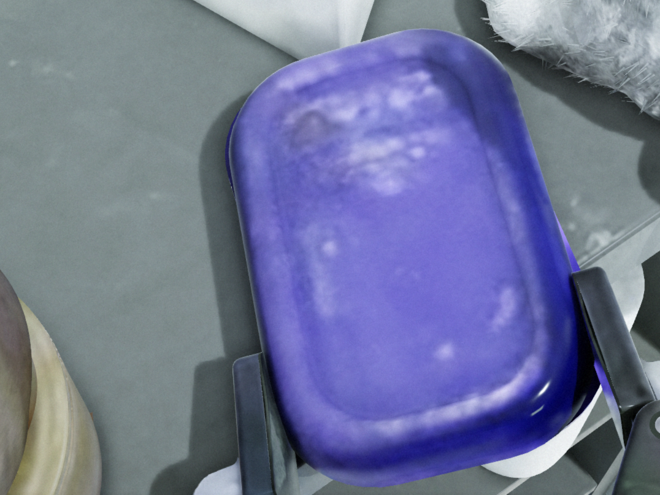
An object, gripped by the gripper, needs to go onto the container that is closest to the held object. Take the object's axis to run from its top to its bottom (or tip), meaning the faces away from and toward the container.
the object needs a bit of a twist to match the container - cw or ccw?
ccw

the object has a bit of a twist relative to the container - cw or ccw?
cw

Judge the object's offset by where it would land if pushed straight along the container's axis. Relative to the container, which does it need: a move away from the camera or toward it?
away

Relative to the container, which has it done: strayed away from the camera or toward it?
toward

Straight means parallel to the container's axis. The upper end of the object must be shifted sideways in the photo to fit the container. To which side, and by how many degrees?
Right, 10°

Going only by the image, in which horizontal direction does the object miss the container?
Leftward
